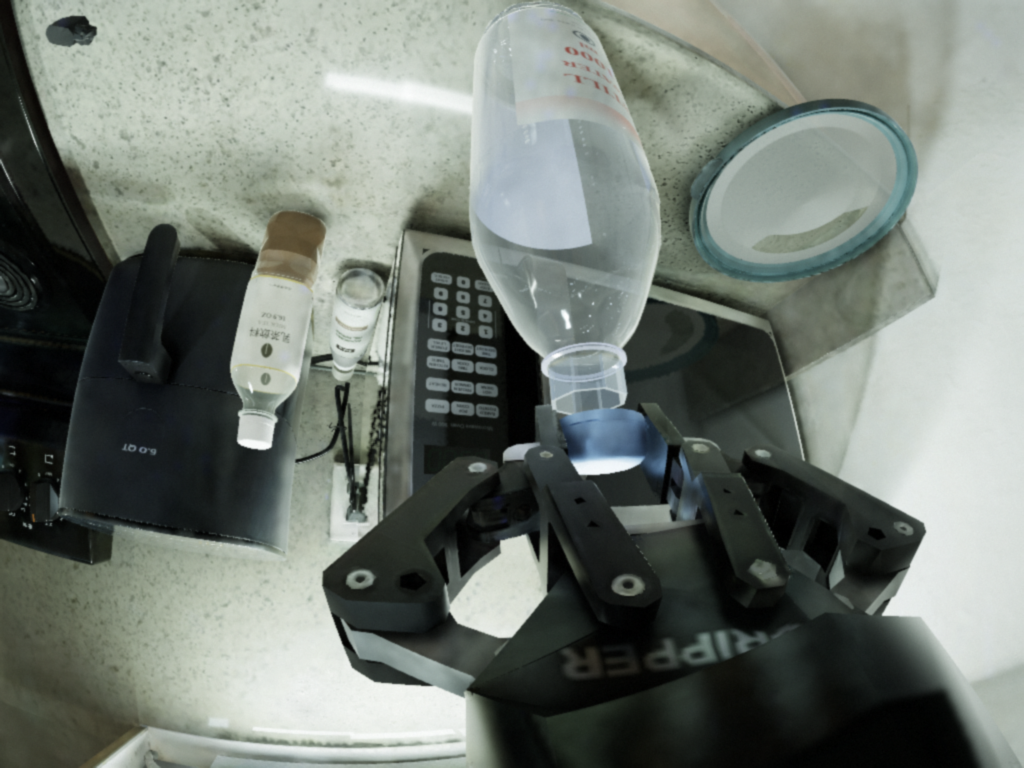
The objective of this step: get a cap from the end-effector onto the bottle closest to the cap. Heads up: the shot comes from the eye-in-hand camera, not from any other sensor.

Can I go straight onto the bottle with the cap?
Not yet. Move the cap 2.6 mm left and 9.9 mm towards the camera. Then push it straight on.

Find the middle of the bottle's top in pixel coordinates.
[589, 402]

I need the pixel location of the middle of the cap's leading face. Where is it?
[598, 422]

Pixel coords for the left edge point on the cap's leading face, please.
[553, 426]

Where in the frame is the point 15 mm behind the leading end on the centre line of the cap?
[602, 464]

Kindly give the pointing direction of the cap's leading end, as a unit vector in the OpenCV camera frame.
[-0.02, -0.92, 0.39]

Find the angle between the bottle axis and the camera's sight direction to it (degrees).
70°

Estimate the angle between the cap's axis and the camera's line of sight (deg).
73°

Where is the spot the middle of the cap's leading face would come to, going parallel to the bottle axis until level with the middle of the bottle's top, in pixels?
[597, 411]

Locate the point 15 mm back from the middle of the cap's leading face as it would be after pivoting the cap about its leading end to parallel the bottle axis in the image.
[602, 463]
